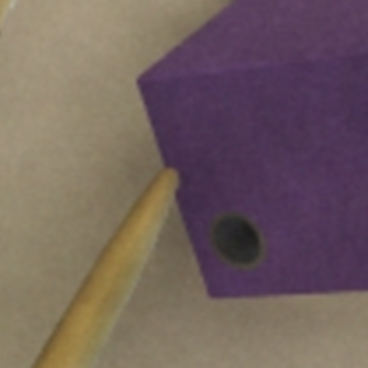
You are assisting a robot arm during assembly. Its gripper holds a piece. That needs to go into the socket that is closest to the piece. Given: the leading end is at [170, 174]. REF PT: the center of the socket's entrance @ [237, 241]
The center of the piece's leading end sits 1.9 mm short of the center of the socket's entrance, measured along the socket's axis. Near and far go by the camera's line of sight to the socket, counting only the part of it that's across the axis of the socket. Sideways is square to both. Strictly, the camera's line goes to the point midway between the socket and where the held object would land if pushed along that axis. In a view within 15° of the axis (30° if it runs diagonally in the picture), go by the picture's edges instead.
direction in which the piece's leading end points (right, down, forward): [0.27, -0.53, 0.80]
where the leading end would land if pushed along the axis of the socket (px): [179, 166]
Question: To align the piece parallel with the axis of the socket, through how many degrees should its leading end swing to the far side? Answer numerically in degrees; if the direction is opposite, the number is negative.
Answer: -2
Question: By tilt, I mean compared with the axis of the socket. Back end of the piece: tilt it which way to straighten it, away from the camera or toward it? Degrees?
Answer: Away from the camera, 2°
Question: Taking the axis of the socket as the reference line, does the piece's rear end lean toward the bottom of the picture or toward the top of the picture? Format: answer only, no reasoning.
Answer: down
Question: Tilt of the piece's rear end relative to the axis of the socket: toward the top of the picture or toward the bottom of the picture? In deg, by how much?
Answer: 12 degrees down
